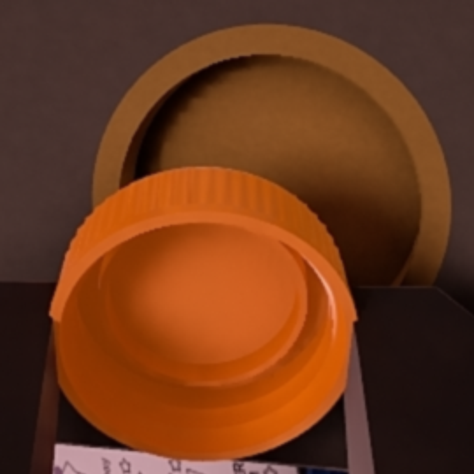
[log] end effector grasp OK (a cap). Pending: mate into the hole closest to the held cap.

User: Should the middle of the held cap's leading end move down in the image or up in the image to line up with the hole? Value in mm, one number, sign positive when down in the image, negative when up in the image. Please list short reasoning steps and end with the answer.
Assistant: Leading end at x=202, y=284, hole at x=265, y=210
Gap along the axis ≈ 14.4 mm
Pushed straight in, it lands at x=227, y=251
Its miss has a component of 42.7 px down in the image
Scale that way ≈ 8.15 px/mm
Offset = 42.7 / 8.15 = 5.2 mm
Answer: -5.2

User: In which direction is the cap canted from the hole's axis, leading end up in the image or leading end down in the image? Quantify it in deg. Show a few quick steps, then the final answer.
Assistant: Leading end at x=202, y=284
10 mm back along its center line: x=202, y=339
If it were straight, that would be at x=181, y=312
The difference has a component of 28.0 px down in the image
At about 9.46 px/mm, that's 28.0 / 9.46 = 3.0 mm
Its tail end leans asin(3.0 / 10) = 17° that way, so its leading end points up in the image
Answer: up, 17 degrees

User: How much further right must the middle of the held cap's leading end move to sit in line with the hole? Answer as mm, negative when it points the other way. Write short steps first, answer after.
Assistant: Leading end at x=202, y=284, hole at x=265, y=210
Gap along the axis ≈ 14.4 mm
Pushed straight in, it lands at x=227, y=251
Its miss has a component of 36.8 px left
Scale that way ≈ 8.26 px/mm
Offset = 36.8 / 8.26 = 4.5 mm
Answer: 4.5

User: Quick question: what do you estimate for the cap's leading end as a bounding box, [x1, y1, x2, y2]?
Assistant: [64, 160, 341, 391]

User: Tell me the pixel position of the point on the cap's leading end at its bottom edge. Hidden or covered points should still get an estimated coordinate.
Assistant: x=202, y=391

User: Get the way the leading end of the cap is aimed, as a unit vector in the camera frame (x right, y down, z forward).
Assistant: [0.01, -0.57, 0.82]

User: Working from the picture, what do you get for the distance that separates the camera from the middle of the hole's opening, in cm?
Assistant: 12.9 cm

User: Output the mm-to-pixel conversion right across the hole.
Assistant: 8.4

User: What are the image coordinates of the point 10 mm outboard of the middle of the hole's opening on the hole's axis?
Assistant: x=251, y=229

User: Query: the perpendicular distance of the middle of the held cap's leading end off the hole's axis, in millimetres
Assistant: 6.9 mm
